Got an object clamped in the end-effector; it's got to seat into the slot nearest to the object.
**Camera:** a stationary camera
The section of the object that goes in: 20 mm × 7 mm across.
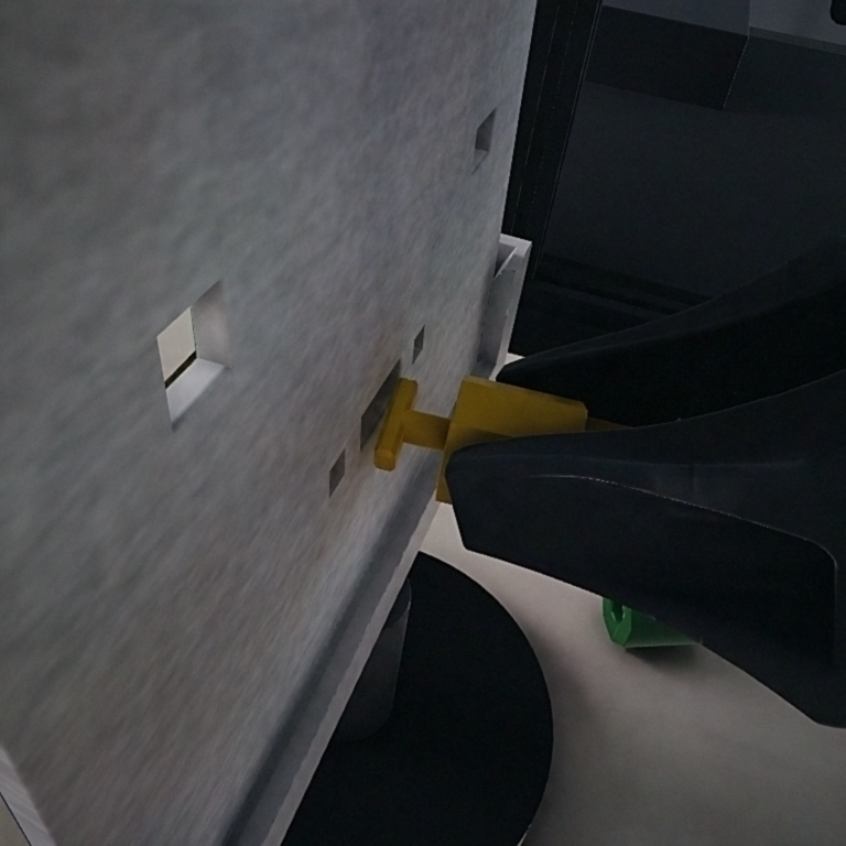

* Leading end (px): x=386, y=420
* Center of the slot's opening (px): x=381, y=402
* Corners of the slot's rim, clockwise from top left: x=401, y=358, x=398, y=389, x=361, y=449, x=362, y=417
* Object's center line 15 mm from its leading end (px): x=456, y=438
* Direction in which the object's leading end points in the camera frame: [-0.97, -0.23, 0.08]
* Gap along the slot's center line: 3 mm
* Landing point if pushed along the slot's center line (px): x=373, y=417
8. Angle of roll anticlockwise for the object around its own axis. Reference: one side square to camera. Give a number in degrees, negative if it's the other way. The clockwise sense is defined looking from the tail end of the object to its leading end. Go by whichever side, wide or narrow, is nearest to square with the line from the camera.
-34
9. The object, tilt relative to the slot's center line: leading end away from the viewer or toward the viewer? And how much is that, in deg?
Toward, 7°
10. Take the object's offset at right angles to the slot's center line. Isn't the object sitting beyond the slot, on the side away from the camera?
No
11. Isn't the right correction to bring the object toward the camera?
No
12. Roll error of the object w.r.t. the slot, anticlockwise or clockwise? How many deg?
Anticlockwise, 14°
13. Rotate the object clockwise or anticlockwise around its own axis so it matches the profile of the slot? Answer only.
Clockwise
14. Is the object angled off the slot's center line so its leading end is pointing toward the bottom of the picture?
Yes
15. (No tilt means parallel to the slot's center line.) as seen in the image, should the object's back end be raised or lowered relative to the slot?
it should be lowered.
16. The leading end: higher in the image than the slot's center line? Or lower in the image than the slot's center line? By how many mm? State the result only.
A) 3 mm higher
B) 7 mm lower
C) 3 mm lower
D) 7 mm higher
C
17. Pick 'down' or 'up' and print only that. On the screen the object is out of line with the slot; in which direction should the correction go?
up
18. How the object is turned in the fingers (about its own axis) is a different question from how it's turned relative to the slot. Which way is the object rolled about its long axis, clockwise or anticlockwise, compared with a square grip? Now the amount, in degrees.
Anticlockwise, 16°
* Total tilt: 7°
